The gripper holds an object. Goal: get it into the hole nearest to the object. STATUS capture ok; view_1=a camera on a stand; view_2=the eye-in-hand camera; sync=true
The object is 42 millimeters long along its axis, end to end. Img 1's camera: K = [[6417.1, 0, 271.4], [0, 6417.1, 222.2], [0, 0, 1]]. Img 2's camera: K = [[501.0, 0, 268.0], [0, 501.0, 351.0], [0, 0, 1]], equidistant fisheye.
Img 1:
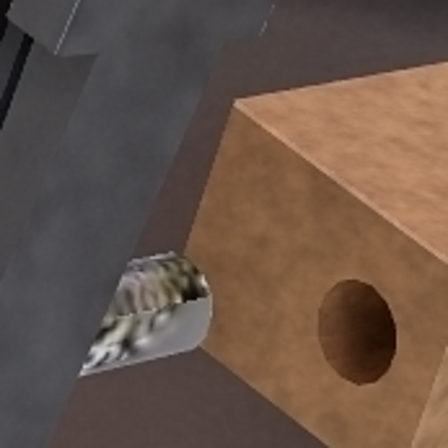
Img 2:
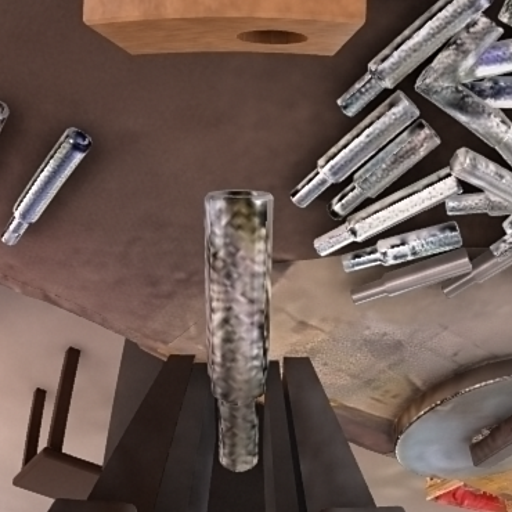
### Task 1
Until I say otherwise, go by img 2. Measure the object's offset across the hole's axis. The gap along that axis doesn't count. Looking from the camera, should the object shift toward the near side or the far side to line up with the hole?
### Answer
Far side
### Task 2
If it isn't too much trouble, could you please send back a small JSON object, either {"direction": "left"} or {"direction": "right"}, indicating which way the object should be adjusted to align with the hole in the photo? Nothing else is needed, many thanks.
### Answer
{"direction": "right"}
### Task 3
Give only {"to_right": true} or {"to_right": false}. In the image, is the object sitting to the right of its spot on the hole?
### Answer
{"to_right": false}
